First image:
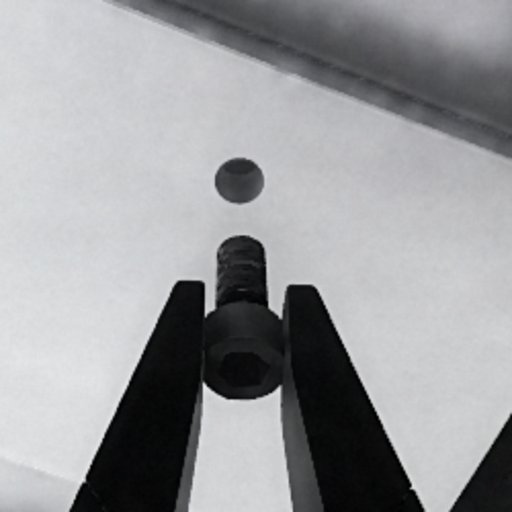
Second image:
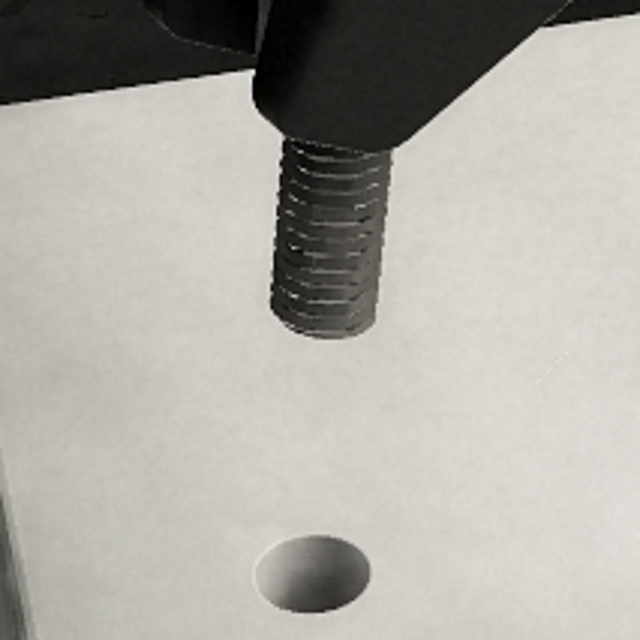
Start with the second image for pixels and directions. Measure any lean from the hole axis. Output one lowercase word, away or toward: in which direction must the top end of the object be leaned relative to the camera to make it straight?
toward
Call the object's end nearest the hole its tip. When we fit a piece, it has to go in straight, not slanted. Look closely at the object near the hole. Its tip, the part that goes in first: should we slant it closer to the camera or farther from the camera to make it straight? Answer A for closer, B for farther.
B
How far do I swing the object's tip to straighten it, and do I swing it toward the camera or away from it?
4°, away from the camera
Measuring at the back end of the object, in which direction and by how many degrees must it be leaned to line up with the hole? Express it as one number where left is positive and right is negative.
+7°
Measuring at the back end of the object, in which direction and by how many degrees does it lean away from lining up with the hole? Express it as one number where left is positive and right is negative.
-7°
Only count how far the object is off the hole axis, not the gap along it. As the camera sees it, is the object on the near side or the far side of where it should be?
the far side
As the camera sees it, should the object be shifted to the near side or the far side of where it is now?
the near side
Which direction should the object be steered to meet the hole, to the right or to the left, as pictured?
It should be steered to the left.
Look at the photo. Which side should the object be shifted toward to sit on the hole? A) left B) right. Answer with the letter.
A
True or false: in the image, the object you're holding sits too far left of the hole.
False
